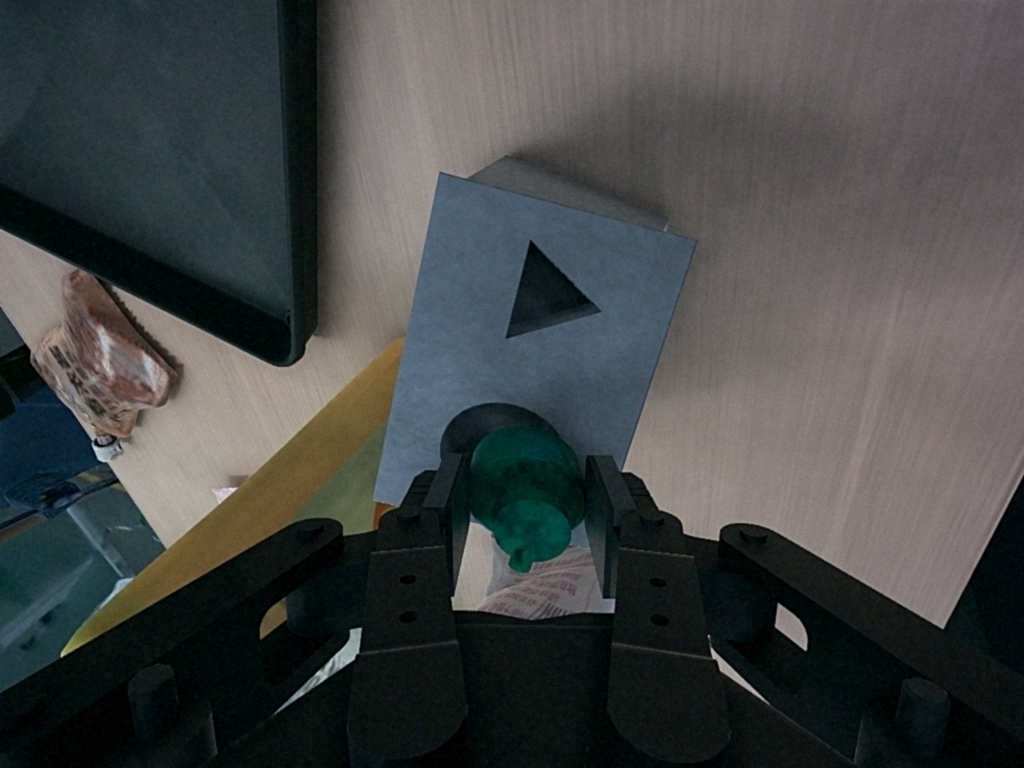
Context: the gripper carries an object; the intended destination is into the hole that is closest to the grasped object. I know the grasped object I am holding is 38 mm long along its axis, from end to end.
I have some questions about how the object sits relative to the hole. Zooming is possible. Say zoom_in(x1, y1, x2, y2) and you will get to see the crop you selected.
zoom_in(370, 310, 660, 600)
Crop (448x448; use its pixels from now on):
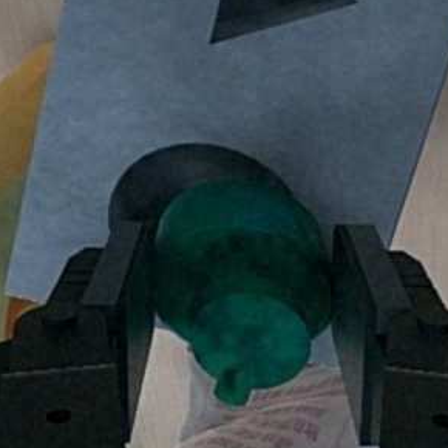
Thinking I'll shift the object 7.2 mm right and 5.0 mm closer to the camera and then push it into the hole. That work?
Not yet. That move goes the wrong way. Shift the object 7.2 mm left and 5.0 mm closer to the camera. Then push it straight in.
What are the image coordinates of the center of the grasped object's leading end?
[242, 247]
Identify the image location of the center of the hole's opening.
[206, 224]
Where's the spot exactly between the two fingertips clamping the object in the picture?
[243, 286]
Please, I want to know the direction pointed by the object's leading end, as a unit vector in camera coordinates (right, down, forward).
[-0.01, -0.28, 0.96]
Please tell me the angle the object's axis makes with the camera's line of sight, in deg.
25 deg
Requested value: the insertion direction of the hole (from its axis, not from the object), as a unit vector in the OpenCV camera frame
[0.00, -0.26, 0.96]
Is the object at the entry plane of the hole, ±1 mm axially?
Yes
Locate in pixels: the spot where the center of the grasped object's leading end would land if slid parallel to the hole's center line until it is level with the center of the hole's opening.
[242, 246]
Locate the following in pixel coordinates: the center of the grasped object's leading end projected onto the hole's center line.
[206, 225]
